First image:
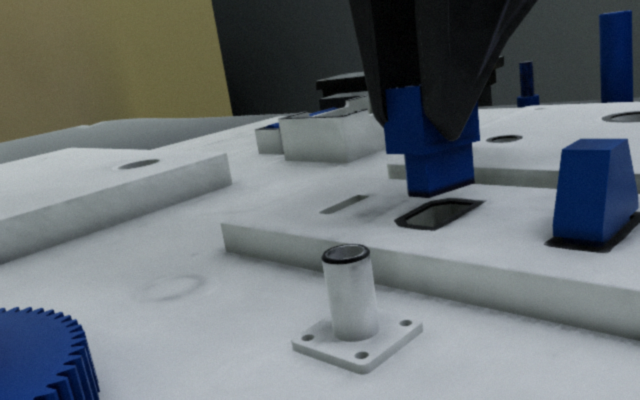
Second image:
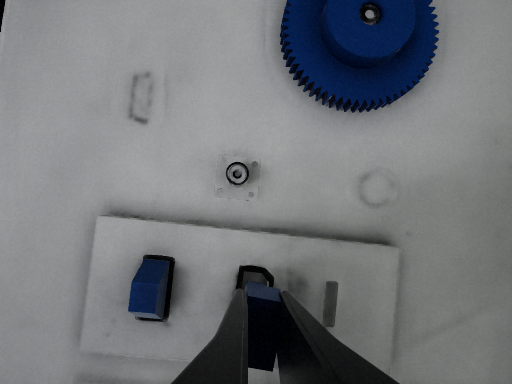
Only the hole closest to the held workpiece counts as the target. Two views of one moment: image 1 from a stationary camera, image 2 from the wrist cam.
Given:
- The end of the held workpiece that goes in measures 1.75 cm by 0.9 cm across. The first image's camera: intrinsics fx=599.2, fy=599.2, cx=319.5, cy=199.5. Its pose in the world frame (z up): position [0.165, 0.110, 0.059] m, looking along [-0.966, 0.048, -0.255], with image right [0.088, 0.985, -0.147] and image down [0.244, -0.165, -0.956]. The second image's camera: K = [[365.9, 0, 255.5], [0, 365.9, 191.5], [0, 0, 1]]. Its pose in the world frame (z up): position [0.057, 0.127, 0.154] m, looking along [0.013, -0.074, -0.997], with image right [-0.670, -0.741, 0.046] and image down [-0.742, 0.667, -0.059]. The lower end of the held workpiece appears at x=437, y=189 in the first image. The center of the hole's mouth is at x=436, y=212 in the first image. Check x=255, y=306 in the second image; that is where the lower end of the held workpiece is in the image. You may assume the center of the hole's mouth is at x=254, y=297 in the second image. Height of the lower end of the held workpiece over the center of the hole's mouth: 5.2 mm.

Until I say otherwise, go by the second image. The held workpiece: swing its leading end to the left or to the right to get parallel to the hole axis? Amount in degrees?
1 degree right
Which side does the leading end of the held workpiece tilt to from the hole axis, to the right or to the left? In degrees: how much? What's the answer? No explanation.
1 degree left
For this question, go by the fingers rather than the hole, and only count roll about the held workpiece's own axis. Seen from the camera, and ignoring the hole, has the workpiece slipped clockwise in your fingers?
Yes
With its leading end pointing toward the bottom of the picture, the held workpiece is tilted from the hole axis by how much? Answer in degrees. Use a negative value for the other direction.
-4
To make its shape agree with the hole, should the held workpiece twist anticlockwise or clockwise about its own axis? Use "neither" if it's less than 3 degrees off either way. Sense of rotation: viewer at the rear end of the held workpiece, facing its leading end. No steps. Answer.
Anticlockwise
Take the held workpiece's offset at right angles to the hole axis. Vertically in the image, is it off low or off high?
Low
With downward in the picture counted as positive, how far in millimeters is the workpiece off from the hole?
+2 mm
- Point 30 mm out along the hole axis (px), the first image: x=423, y=86
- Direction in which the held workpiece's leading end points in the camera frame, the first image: [0.12, 0.98, 0.19]
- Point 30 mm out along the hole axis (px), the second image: x=258, y=320
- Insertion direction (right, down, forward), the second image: [-0.05, 0.06, 1.00]
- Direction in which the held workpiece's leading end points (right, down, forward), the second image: [-0.07, -0.02, 1.00]
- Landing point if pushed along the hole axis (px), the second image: x=254, y=302
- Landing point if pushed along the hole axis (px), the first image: x=439, y=210
